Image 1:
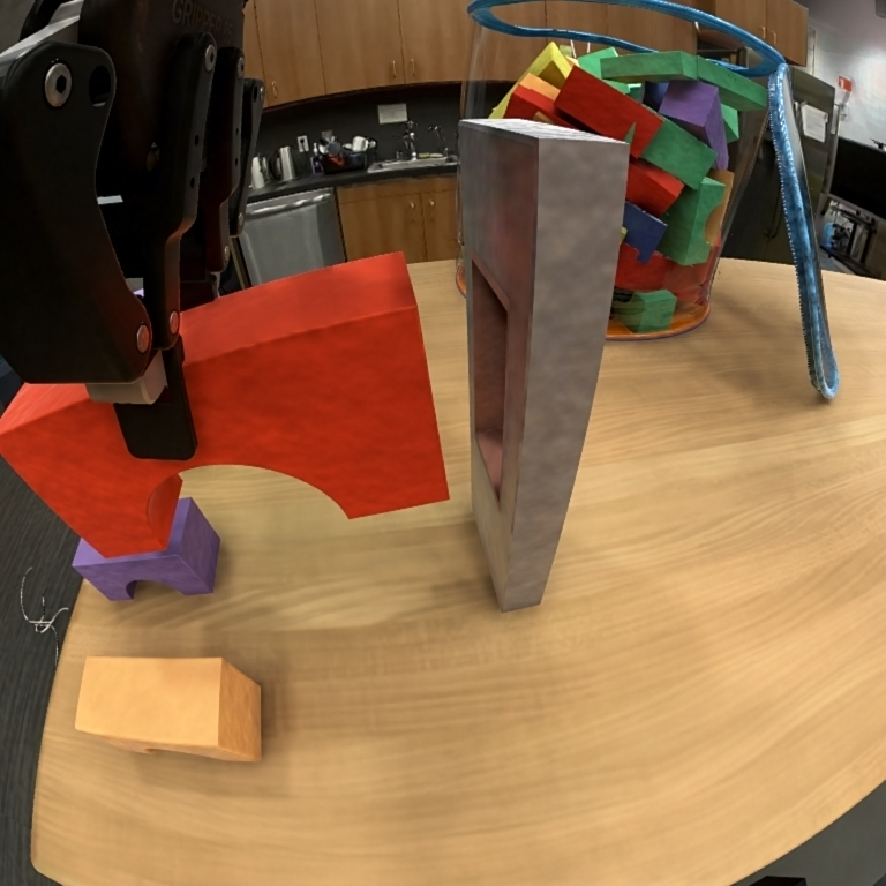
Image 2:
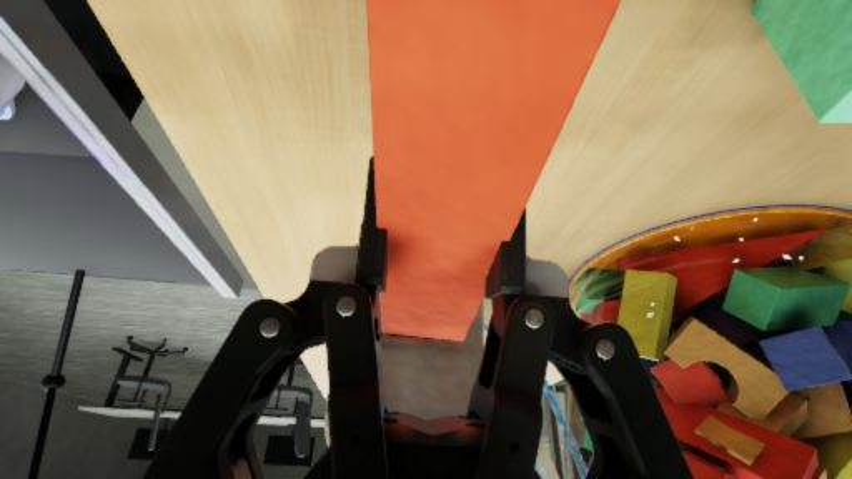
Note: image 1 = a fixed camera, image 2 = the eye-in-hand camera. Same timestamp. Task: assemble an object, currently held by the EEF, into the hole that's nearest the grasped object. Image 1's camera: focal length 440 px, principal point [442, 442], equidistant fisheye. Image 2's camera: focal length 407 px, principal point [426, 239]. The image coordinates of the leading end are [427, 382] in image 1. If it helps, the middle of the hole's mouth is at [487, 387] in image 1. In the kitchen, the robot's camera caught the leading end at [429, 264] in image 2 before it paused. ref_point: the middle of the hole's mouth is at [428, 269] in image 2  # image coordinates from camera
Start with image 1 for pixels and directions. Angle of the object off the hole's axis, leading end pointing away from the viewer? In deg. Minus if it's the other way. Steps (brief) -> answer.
If it were straight, the object would be seen about 86° from end-on
It's seen about 88° from end-on
Its back end leans 88 - 86 = 2° away from the viewer, so its leading end points toward the viewer
Answer: -2
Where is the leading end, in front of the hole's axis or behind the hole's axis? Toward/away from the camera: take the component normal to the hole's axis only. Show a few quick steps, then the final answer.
Image 1: leading end at [427, 382], hole at [487, 387]
Image 2: leading end at [429, 264], hole at [428, 269]
Let g be the gap along the axis, d the offset away from image 1's camera, and s the offset downward in image 1
s ≈ -4.5 mm
In image 1 it looks 17.9 mm out along the axis: 0.98 g + 0.2 d = 17.9
In image 2 it looks 0.0 mm across the axis (right is positive): 0.74 d - 0.68 s = 0.0
Solving: g = 19.1 mm, d = -4.1 mm
Answer: in front
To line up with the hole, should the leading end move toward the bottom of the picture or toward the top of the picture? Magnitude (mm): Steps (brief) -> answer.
Leading end at [427, 382], hole at [487, 387]
Gap along the axis ≈ 19.1 mm
Pushed straight in, it lands at [487, 373]
Its miss has a component of 14.0 px toward the top of the picture
Scale that way ≈ 3.14 px/mm
Offset = 14.0 / 3.14 = 4.5 mm
Answer: down, 4.5 mm
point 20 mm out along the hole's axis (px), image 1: [426, 397]
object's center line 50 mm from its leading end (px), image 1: [274, 416]
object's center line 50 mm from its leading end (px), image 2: [439, 201]
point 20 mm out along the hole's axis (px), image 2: [431, 252]
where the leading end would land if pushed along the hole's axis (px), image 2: [426, 280]
